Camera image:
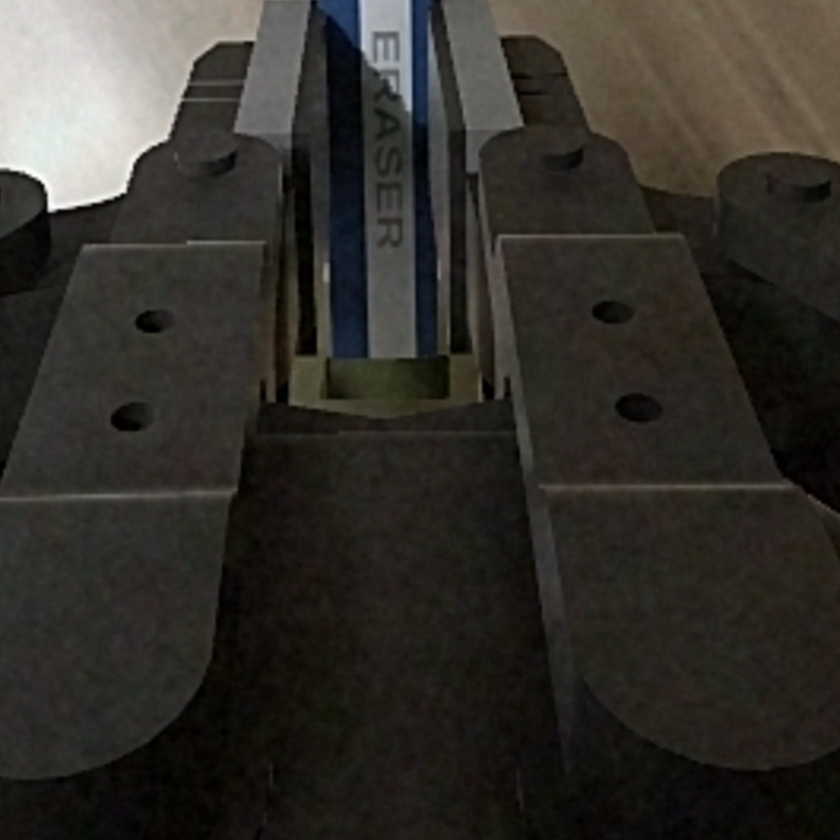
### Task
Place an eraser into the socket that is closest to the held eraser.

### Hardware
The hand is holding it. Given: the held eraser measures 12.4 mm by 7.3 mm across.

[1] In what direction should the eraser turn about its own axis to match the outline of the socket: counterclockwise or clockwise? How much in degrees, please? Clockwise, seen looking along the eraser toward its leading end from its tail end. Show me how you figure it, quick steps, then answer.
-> Across its leading end, its midline runs from [331, 343] to [437, 340]
Matched to the socket, that would run from [331, 341] to [437, 342]
So it's rolled about 3° counterclockwise
Final answer: Clockwise, 3°
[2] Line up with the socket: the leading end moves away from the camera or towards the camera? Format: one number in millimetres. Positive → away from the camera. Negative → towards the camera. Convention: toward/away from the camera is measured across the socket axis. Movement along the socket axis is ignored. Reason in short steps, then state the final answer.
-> Leading end at [384, 342], socket at [385, 376]
Gap along the axis ≈ 7.0 mm
Pushed straight in, it lands at [386, 397]
Its miss has a component of 20.7 px towards the camera
Scale that way ≈ 4.34 px/mm
Offset = 20.7 / 4.34 = 4.8 mm
Final answer: 4.8
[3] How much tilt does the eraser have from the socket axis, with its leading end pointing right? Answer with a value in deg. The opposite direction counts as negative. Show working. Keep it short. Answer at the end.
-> Leading end at [384, 342]
30 mm back along its center line: [378, 108]
If it were straight, that would be at [373, 96]
The difference has a component of 4.5 px right
At about 8.85 px/mm, that's 4.5 / 8.85 = 0.5 mm
Its tail end leans asin(0.5 / 30) = 1° that way, so its leading end points left
Final answer: -1
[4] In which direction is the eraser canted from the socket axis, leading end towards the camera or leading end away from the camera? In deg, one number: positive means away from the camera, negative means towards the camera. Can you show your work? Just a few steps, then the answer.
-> If it were straight, the eraser would be seen about 62° from end-on
It's seen about 56° from end-on
Its tail end leans 62 - 56 = 6° towards the camera, so its leading end points away from the camera
Final answer: 6
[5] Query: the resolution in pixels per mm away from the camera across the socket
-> 4.2
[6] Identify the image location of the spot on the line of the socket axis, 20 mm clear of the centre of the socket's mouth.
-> [378, 221]
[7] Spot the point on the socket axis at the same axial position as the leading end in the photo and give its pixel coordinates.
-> [383, 322]
